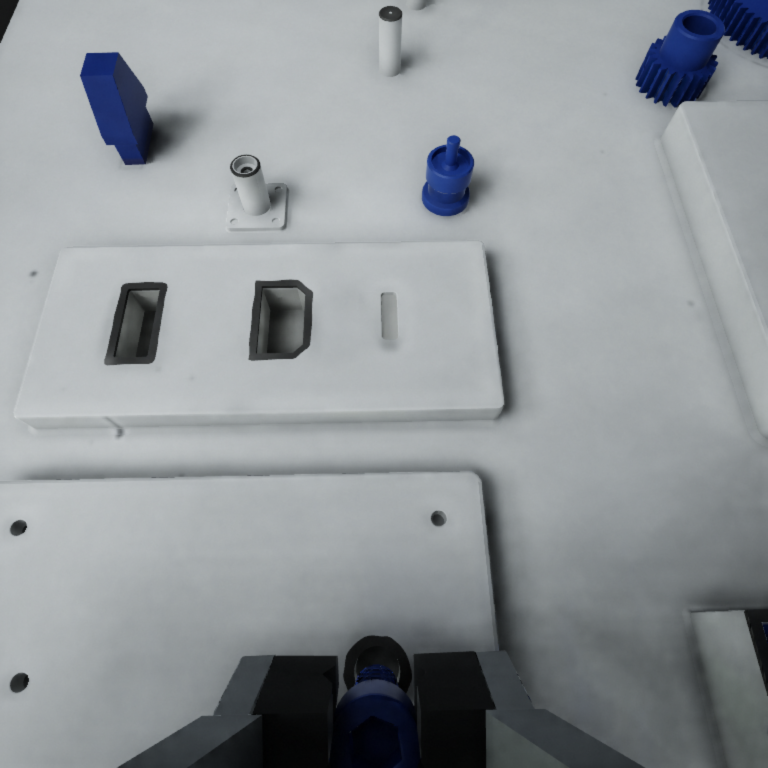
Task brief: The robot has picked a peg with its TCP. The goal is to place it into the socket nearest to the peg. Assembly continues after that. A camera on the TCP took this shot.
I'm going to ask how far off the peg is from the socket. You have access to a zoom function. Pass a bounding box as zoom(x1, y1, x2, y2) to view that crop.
zoom(290, 600, 440, 750)
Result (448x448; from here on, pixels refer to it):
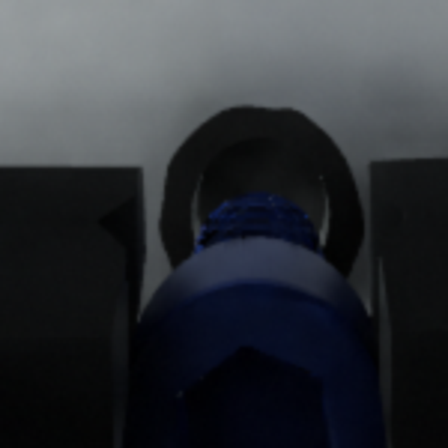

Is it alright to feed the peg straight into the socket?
Not yet. Tilt the peg's rear end 9° up in the image, pivoting on its leading end. Shift the peg 2.5 mm up in the image. Then guide it straight in.

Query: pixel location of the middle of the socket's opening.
(260, 214)

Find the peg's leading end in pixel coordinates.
(257, 261)

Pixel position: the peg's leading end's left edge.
(191, 262)

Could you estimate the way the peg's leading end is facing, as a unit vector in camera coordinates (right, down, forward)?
[-0.01, 0.27, 0.96]

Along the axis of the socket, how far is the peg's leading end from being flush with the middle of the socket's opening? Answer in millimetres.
Hard to tell when looking along the axis: roughly 0 to 12 mm. A side view would help.

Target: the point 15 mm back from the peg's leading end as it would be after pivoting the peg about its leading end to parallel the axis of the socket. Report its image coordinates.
(255, 292)

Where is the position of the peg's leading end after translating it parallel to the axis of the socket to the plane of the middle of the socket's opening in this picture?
(258, 258)
